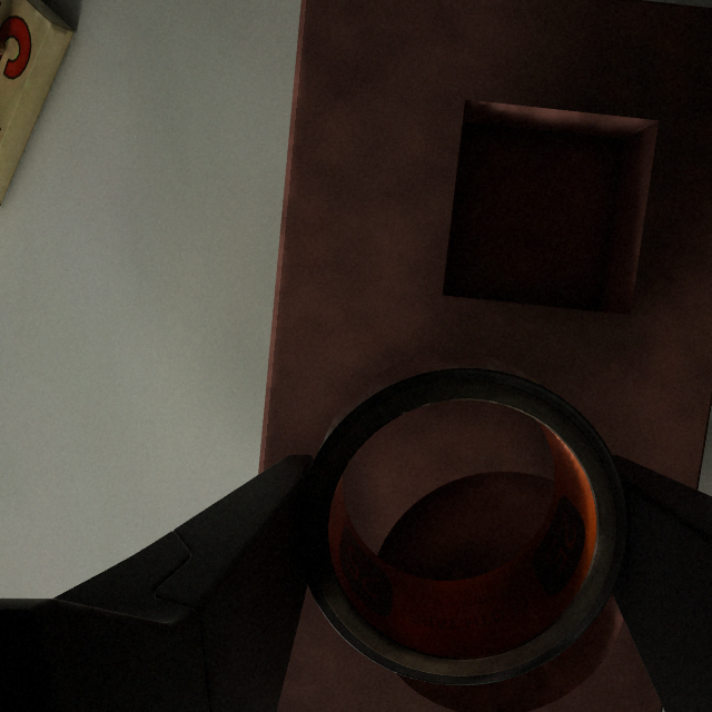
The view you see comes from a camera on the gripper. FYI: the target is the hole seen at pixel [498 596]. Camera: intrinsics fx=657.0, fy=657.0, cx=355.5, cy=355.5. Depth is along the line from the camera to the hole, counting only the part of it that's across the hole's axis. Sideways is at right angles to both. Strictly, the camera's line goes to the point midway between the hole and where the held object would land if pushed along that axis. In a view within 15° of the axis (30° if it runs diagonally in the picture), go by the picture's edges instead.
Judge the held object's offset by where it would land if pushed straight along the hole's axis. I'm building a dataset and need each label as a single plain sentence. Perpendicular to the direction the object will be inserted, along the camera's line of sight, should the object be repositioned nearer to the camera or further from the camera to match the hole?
It should be repositioned further from the camera.

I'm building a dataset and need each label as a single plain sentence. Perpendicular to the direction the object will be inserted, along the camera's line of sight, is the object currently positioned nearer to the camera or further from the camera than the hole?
It is positioned nearer to the camera.

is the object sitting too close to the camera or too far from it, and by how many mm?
too close to the camera, 29.8 mm

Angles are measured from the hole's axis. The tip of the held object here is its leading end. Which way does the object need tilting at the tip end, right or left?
Left
